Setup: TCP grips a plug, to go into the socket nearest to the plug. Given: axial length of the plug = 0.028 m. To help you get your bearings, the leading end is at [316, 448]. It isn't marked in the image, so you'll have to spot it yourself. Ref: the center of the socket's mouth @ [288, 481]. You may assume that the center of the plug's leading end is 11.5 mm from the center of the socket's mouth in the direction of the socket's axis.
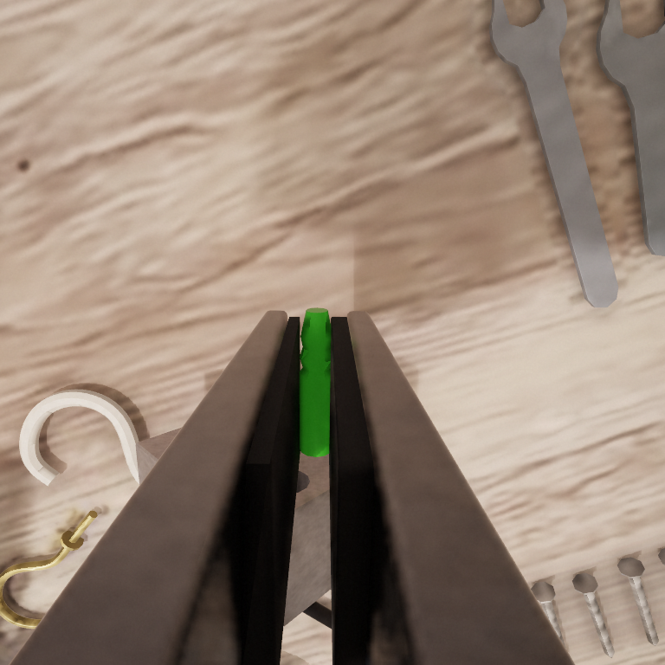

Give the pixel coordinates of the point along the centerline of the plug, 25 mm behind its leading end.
[316, 326]

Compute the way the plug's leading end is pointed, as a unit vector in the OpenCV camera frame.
[-0.01, 0.96, 0.28]

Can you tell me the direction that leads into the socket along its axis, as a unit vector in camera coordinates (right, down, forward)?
[-0.02, 0.96, 0.26]

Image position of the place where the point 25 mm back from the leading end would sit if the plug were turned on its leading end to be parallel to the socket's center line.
[317, 325]

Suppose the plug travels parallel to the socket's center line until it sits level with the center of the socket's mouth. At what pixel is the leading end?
[315, 498]

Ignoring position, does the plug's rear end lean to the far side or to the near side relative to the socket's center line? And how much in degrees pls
Near side, 1°

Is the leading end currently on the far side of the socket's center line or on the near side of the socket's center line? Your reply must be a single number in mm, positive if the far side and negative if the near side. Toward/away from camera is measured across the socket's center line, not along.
-6

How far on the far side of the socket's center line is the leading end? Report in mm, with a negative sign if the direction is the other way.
-6
